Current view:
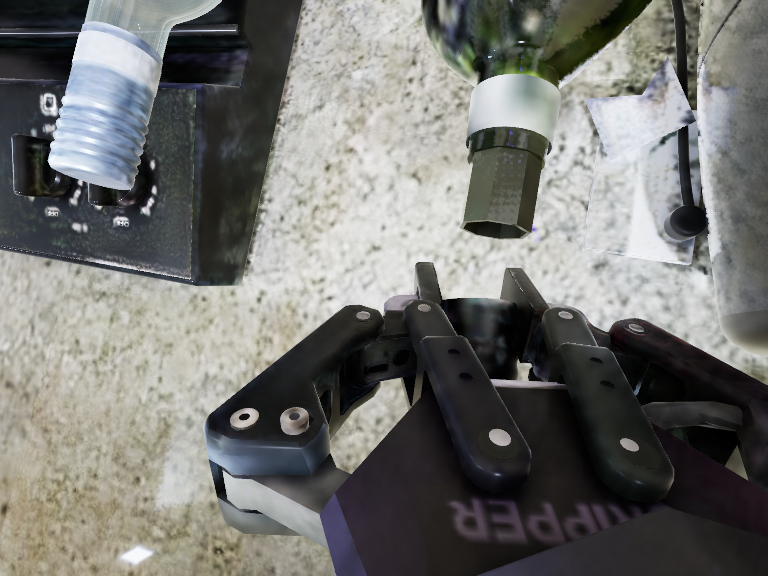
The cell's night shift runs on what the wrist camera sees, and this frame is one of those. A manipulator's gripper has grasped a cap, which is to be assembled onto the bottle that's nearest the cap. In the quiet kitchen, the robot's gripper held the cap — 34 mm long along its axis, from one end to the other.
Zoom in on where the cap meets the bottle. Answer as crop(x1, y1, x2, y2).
crop(360, 170, 590, 400)
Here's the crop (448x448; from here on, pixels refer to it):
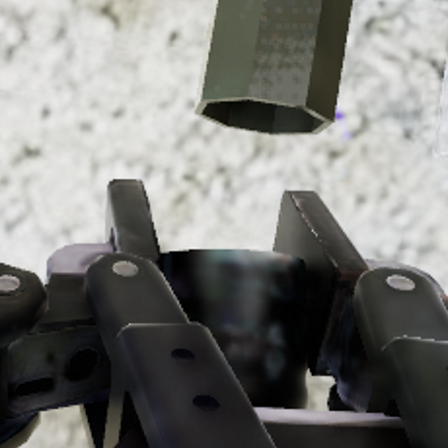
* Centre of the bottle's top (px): (261, 117)
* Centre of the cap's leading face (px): (221, 263)
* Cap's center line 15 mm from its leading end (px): (221, 341)
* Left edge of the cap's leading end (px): (140, 262)
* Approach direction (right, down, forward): [0.18, -0.98, 0.08]
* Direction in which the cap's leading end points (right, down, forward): [0.04, -0.98, 0.20]
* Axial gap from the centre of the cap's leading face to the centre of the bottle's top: 27.1 mm
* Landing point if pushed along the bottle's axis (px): (244, 126)
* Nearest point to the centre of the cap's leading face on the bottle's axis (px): (237, 262)

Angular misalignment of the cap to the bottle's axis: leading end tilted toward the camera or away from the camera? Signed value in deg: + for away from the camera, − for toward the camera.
5

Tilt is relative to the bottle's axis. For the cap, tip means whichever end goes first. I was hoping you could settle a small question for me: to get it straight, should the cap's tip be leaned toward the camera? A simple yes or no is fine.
Yes

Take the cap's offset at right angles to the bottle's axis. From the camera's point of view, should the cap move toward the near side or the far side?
Toward the near side.

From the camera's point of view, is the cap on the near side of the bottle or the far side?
The far side.

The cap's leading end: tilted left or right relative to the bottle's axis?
Left
